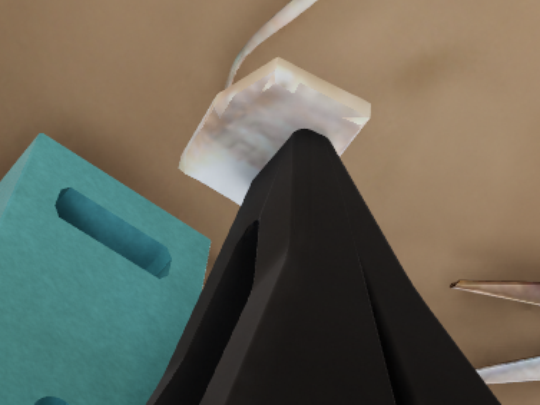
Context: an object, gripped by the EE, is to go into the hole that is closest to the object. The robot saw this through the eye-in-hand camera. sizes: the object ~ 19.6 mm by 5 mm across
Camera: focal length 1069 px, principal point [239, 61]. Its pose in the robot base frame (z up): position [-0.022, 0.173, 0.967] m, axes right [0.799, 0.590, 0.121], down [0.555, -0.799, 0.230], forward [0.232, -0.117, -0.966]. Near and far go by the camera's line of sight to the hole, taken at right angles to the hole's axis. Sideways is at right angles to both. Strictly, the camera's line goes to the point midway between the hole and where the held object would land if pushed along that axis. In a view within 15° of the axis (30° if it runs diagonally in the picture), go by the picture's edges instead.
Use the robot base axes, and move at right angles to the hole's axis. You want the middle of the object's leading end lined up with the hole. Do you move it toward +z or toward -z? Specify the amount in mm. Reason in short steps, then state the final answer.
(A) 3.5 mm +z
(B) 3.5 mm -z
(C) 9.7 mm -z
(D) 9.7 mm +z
Move to the right ≈ -6.1 mm, along [0.95, -0.11, 0.29]
Move away from the viewer ≈ 9.0 mm, along [0.31, 0.35, -0.88]
z: -6.1 × 0.29 + 9.0 × -0.88 = -9.7 mm
Final answer: C
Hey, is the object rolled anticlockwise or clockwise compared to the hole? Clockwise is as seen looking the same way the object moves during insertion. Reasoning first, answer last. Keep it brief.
Across its leading end, its midline runs from [177, 160] to [252, 204]
Matched to the hole, that would run from [178, 157] to [251, 207]
So it's rolled about 5° anticlockwise
Final answer: anticlockwise
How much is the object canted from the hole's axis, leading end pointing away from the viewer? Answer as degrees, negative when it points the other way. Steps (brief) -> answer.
Leading end at [215, 182]
20 mm back along its center line: [299, 113]
If it were straight, that would be at [299, 95]
The difference has a component of 11.1 px toward the viewer
At about 3.33 px/mm, that's 11.1 / 3.33 = 3.3 mm
Its rear end leans asin(3.3 / 20) = 9° that way, so its leading end points away from the viewer
Final answer: 9
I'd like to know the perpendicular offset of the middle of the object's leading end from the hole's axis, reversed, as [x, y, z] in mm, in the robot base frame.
[-3.0, 3.8, -9.7]
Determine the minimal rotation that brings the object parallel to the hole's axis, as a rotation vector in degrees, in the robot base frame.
[-11, -1, 1]
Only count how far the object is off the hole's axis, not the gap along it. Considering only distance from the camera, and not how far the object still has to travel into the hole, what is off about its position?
It is too close to the camera
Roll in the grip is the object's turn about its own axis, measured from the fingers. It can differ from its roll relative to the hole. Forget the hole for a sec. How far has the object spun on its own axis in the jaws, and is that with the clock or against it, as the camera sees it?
3 degrees with the clock
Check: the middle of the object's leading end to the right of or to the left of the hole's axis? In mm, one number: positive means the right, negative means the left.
6.1
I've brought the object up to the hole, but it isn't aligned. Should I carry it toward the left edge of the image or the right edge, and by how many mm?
The left edge, 6.1 mm
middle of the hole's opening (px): [114, 232]
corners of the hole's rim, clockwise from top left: [63, 182], [173, 251], [166, 283], [51, 212]
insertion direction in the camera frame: [-0.59, 0.66, 0.46]
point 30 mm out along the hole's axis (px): [220, 118]
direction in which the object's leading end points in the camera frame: [-0.58, 0.54, 0.61]
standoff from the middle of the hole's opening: 26.8 mm
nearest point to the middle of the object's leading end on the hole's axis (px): [208, 131]
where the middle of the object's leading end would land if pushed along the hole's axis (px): [117, 285]
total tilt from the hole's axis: 11 degrees
